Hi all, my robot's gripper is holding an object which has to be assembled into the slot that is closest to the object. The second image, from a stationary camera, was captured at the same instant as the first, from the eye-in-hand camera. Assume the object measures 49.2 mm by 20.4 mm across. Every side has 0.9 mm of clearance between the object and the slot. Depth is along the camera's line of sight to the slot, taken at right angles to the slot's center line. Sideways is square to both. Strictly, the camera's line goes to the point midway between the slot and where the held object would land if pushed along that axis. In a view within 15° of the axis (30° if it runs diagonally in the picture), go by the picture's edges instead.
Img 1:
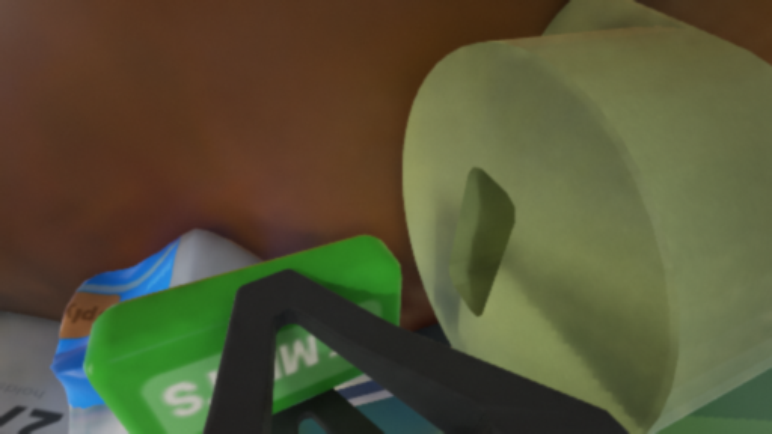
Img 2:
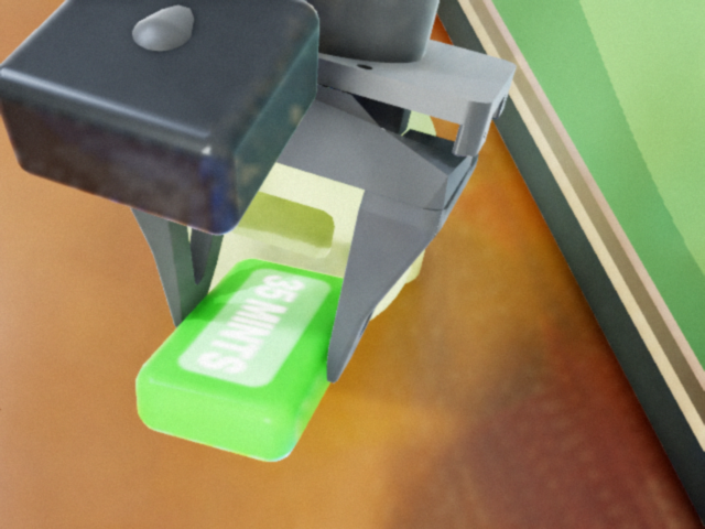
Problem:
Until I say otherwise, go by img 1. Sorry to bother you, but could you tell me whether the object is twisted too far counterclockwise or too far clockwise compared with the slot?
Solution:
Counterclockwise
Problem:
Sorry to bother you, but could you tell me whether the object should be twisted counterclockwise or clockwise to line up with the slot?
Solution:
Clockwise
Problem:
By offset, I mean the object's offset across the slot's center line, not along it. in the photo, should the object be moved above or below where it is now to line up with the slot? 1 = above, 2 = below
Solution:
1
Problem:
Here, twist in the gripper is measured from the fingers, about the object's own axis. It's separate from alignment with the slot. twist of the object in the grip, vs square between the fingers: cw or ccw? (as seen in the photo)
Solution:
ccw
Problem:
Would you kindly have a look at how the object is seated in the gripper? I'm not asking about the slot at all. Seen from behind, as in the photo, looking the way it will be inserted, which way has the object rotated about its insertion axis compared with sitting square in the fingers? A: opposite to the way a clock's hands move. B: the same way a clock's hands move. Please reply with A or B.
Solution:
A
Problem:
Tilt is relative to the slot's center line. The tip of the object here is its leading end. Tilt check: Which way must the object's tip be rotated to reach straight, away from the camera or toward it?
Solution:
The tip must be rotated 5° toward the camera.
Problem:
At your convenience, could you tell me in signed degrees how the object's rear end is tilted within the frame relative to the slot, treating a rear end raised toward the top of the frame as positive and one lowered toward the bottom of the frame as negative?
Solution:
-2°
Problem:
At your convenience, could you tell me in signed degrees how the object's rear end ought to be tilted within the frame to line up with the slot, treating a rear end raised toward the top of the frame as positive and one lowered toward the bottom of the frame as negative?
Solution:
+2°
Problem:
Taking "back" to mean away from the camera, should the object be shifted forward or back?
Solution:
forward
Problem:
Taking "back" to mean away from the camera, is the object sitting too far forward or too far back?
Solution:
too far back
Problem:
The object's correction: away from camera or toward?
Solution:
Toward the camera.
